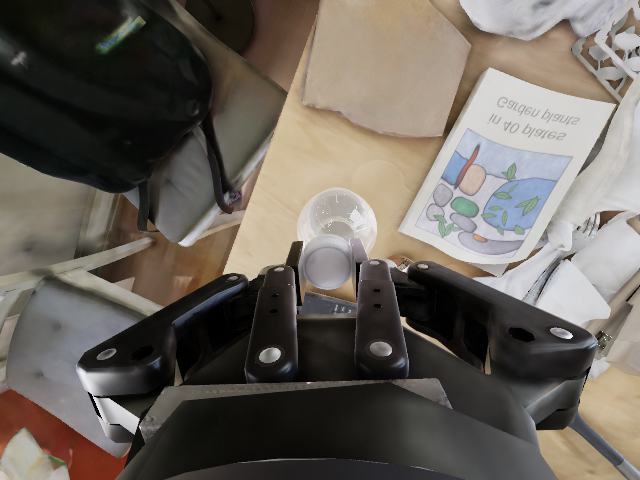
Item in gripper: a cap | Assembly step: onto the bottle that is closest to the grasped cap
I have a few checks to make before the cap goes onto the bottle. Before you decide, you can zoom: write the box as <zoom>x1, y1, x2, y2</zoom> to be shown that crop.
<zoom>270, 190, 390, 310</zoom>
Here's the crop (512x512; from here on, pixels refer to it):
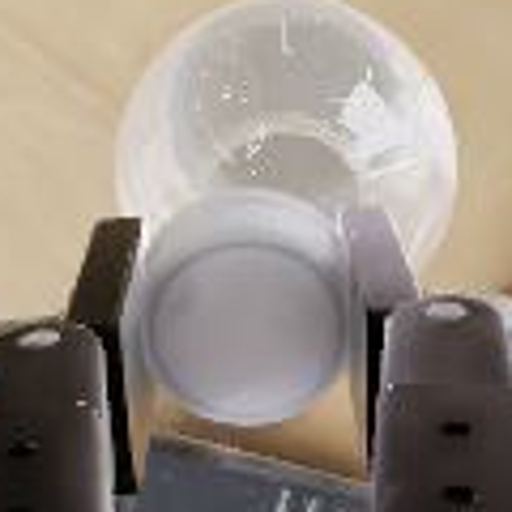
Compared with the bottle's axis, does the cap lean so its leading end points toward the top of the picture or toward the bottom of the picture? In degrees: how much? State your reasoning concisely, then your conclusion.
Leading end at (247, 290)
10 mm back along its center line: (248, 324)
If it were straight, that would be at (244, 310)
The difference has a component of 14.2 px toward the bottom of the picture
At about 7.92 px/mm, that's 14.2 / 7.92 = 1.8 mm
Its tail end leans asin(1.8 / 10) = 10° that way, so its leading end points toward the top of the picture
=> Up, 10 degrees
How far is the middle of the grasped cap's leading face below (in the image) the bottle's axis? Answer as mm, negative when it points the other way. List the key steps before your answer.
Leading end at (247, 290), bottle at (283, 201)
Gap along the axis ≈ 30.0 mm
Pushed straight on, it lands at (254, 241)
Its miss has a component of 40.7 px toward the bottom of the picture
Scale that way ≈ 6.4 px/mm
Offset = 40.7 / 6.4 = 6.4 mm
=> 6.4
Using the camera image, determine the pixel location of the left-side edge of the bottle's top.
(193, 200)
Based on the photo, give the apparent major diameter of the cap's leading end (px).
218 px
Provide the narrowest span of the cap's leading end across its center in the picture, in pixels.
197 px
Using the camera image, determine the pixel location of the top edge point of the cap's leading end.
(248, 187)
